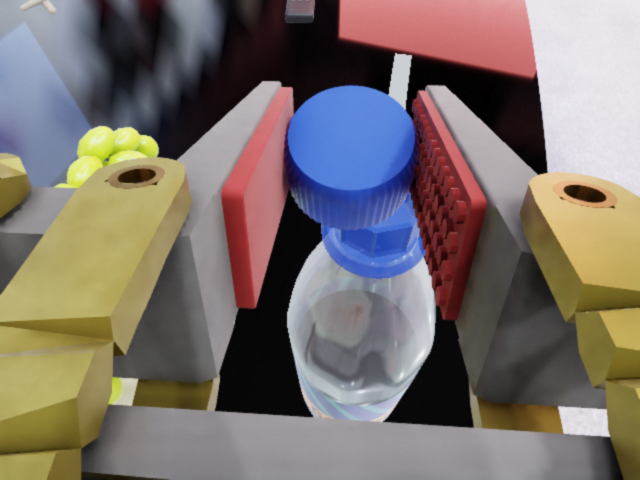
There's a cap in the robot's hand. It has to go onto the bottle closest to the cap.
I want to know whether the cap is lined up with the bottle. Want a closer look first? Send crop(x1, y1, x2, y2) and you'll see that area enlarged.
crop(190, 20, 480, 310)
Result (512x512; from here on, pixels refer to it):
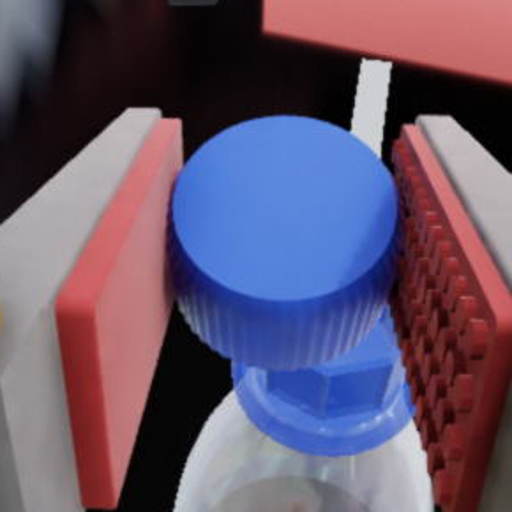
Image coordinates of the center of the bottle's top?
[337, 306]
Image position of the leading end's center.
[280, 273]
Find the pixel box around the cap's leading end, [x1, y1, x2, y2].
[173, 185, 389, 371]
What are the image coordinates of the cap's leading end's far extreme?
[292, 185]
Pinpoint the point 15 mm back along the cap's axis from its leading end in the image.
[283, 207]
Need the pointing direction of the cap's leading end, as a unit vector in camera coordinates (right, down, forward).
[0.04, 0.39, 0.92]
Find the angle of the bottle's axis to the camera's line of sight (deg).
39°
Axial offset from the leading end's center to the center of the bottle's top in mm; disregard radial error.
6.8 mm
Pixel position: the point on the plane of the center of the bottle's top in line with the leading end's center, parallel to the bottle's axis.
[279, 303]
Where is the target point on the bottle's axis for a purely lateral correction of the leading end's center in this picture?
[343, 276]
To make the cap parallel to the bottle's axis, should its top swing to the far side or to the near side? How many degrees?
far side, 9°
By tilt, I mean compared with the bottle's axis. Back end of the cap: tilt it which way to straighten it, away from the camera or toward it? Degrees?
Away from the camera, 9°
